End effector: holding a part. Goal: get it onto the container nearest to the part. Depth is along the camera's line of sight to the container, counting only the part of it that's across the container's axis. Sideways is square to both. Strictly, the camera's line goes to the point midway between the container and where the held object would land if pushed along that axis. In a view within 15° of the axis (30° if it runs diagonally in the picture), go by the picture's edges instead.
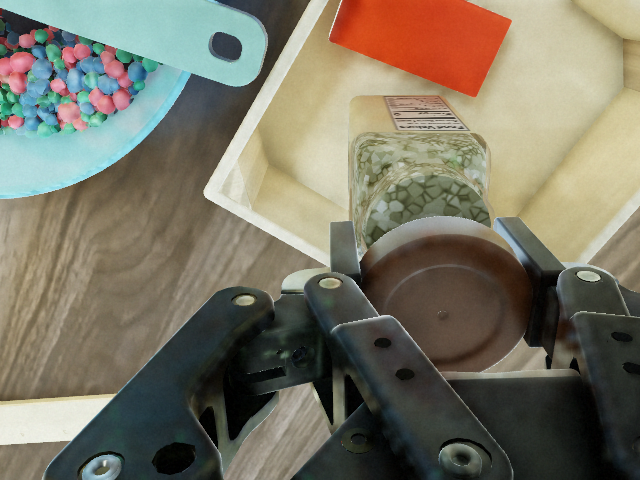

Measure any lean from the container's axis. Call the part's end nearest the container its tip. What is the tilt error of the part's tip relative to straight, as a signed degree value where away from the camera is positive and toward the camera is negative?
-4°
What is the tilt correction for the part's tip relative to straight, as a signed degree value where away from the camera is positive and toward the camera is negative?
+4°
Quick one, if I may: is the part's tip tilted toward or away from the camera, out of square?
Toward
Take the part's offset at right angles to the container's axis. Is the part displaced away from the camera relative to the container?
Yes
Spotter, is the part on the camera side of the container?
No
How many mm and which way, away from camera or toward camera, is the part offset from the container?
12.0 mm away from the camera.
